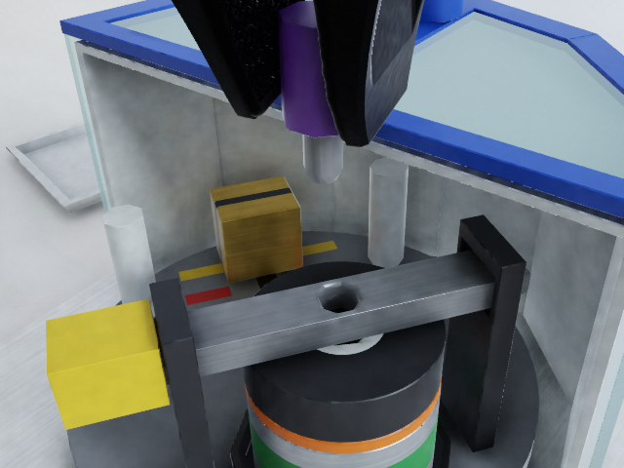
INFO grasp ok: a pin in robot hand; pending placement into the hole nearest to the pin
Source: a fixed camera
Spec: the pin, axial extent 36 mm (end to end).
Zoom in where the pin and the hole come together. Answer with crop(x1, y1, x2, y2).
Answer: crop(170, 50, 490, 370)
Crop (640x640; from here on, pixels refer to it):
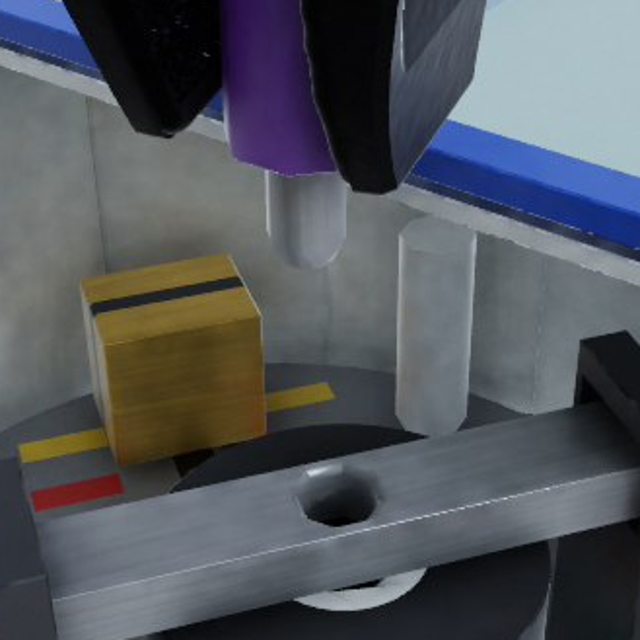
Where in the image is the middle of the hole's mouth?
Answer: [338, 494]
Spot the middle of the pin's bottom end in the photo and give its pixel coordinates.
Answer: [306, 257]
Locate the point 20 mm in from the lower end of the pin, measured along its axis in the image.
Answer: [305, 84]
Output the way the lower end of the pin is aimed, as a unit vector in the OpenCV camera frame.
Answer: [0.01, 0.82, 0.57]
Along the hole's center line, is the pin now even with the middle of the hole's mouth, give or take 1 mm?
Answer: no
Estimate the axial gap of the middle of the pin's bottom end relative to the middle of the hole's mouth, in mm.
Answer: 34.2 mm
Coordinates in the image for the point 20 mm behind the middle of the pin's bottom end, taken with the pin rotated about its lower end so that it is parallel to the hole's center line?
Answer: [302, 85]
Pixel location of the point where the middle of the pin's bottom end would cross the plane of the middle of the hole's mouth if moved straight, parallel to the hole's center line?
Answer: [311, 499]
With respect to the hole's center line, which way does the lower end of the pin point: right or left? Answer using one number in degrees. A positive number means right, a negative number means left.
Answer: -1
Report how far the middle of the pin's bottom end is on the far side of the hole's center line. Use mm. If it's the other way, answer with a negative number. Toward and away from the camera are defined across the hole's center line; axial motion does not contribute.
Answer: -0.9
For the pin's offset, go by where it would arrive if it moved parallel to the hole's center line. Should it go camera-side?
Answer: No.
